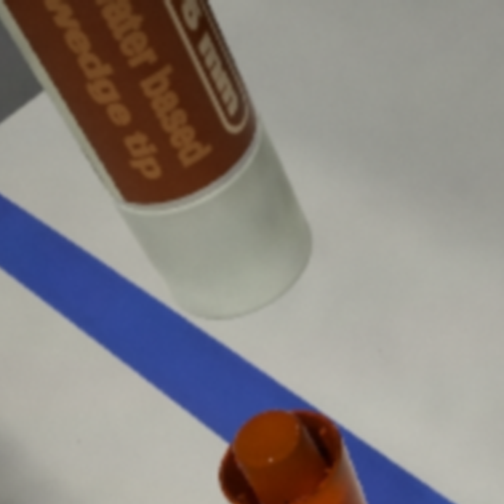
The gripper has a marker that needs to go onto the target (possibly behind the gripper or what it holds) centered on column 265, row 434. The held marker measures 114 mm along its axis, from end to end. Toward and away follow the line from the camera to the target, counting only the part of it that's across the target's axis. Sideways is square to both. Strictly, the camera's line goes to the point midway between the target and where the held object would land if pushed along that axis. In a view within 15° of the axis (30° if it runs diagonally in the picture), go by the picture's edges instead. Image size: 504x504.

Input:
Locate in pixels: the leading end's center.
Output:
(240, 261)
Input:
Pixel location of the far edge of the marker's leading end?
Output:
(215, 217)
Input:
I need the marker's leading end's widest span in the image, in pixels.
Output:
155 px
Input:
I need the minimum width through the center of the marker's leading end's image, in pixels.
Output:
103 px
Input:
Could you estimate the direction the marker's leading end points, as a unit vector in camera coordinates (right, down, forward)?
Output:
[0.28, 0.52, 0.81]
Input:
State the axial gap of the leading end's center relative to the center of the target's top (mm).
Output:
29.5 mm
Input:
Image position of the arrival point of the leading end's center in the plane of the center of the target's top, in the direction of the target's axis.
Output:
(322, 427)
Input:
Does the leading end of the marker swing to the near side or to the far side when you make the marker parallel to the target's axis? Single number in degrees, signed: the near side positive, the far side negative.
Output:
5
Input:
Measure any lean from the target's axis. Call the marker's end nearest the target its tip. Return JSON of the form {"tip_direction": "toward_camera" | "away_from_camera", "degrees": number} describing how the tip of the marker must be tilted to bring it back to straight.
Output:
{"tip_direction": "toward_camera", "degrees": 5}
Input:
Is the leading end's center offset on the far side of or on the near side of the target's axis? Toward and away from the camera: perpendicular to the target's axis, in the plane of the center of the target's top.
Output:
Near side
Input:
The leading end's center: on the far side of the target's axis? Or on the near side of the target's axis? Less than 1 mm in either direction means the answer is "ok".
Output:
Near side
